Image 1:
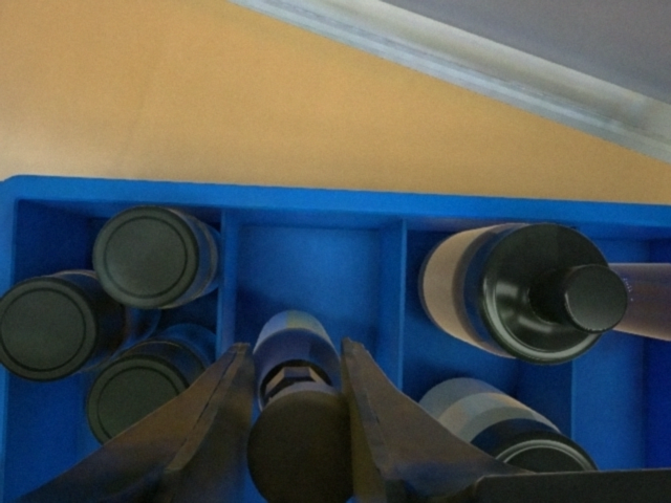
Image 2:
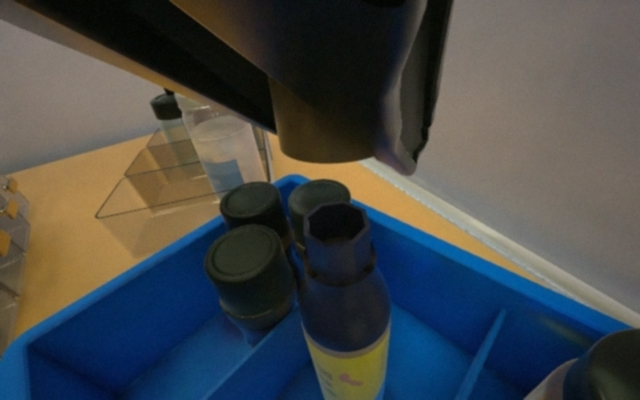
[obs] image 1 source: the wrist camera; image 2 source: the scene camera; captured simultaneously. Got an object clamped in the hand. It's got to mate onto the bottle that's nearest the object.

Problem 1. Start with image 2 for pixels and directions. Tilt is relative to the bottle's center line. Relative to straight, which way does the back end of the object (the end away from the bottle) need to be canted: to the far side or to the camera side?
Camera side
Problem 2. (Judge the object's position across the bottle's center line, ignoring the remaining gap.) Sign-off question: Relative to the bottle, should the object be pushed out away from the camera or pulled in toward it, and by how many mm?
Out away from the camera, 1.4 mm
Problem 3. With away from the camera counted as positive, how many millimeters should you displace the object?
1.4 mm
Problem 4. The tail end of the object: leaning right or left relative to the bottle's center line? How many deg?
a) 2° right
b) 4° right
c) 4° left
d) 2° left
a
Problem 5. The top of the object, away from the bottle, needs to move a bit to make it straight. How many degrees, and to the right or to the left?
2° to the left
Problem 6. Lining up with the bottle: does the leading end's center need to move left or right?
left
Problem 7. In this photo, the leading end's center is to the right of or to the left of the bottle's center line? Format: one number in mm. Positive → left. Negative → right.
-2.3
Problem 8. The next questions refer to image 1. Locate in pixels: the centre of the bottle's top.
(297, 409)
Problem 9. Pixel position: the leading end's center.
(309, 436)
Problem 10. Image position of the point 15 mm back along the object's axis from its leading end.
(308, 449)
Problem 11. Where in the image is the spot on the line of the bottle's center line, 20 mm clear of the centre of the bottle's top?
(298, 429)
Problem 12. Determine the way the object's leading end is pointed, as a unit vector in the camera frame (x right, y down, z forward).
[-0.03, 0.13, 0.99]
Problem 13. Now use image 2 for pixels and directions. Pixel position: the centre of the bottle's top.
(335, 221)
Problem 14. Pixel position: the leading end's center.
(336, 141)
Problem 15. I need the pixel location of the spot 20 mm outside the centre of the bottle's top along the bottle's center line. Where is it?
(329, 165)
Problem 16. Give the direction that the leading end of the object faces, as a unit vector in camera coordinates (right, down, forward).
[0.09, 0.86, 0.51]
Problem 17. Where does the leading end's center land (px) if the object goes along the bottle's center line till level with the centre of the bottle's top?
(343, 224)
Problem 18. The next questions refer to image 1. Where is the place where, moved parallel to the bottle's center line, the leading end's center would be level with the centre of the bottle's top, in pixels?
(306, 407)
